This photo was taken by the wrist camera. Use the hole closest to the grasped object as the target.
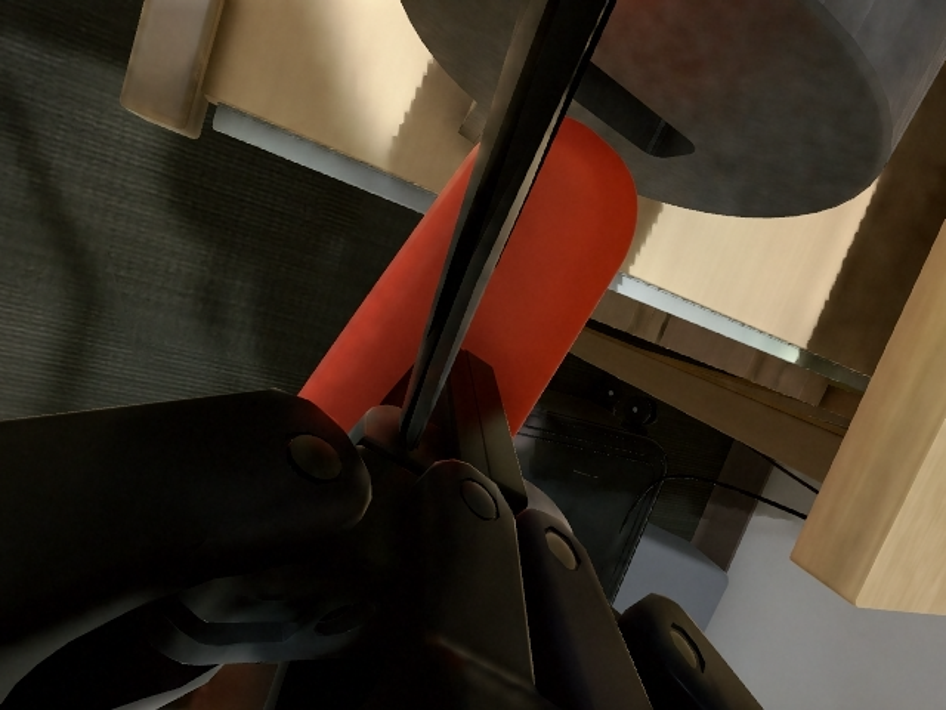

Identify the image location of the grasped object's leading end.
(591, 142)

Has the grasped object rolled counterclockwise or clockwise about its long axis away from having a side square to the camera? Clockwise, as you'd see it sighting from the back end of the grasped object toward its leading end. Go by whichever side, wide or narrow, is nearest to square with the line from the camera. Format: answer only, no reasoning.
clockwise

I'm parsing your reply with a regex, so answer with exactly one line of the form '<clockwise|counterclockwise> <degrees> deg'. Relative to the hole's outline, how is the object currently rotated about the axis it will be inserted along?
counterclockwise 2 deg

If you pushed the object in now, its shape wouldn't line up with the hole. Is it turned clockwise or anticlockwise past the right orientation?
It's turned anticlockwise past it.

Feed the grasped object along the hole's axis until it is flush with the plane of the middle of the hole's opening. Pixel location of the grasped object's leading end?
(616, 93)

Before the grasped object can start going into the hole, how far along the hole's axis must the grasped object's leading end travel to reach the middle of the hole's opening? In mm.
10.5 mm

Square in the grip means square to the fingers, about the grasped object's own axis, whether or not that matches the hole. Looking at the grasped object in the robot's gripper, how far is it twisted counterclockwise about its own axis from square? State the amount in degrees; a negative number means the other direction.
+1

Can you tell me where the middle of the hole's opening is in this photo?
(610, 104)

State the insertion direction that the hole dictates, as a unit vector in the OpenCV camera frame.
[0.45, -0.89, -0.10]

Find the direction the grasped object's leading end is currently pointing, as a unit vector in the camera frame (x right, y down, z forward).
[0.55, -0.83, -0.07]

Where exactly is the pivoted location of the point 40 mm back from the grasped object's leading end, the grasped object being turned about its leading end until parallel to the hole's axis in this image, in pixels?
(501, 319)

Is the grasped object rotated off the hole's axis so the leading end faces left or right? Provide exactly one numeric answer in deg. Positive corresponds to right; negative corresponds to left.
+7

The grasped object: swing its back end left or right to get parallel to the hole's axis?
right

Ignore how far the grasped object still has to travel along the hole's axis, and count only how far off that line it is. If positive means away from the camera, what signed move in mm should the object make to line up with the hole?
+5.4 mm

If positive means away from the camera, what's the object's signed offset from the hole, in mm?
-5.4 mm

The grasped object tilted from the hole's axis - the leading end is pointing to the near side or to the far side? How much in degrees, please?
far side, 1°

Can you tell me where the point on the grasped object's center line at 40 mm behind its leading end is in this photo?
(481, 308)
